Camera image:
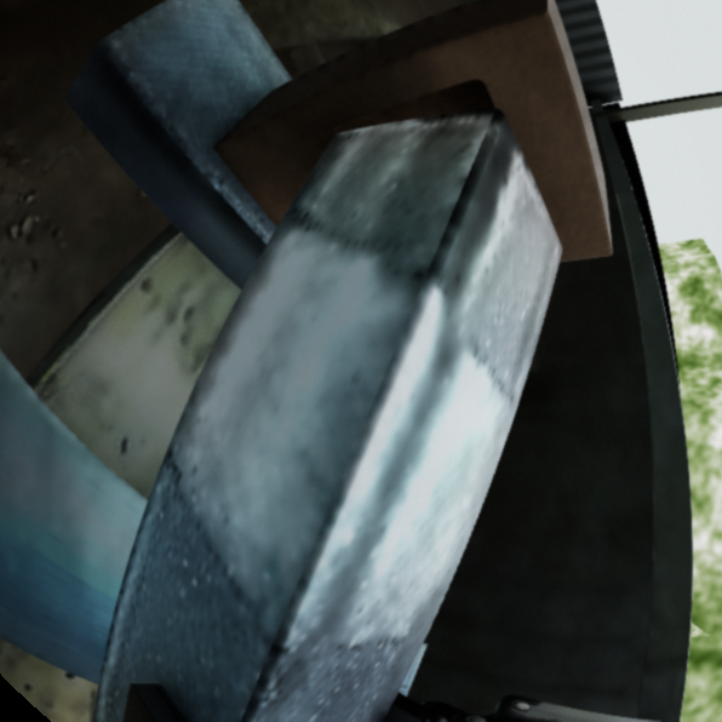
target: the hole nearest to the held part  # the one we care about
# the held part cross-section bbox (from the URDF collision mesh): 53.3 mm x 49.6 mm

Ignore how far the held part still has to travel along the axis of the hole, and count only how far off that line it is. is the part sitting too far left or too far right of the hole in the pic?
too far right

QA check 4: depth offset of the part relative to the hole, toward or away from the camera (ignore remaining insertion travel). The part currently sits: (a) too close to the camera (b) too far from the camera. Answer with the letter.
a

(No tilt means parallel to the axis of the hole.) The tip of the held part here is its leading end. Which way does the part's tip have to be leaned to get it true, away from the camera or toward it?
Away

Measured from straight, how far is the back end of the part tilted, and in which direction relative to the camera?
16°, away from the camera

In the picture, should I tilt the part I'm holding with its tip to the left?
Yes

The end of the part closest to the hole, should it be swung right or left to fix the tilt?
It should be swung left.

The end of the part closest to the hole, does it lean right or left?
It leans right.
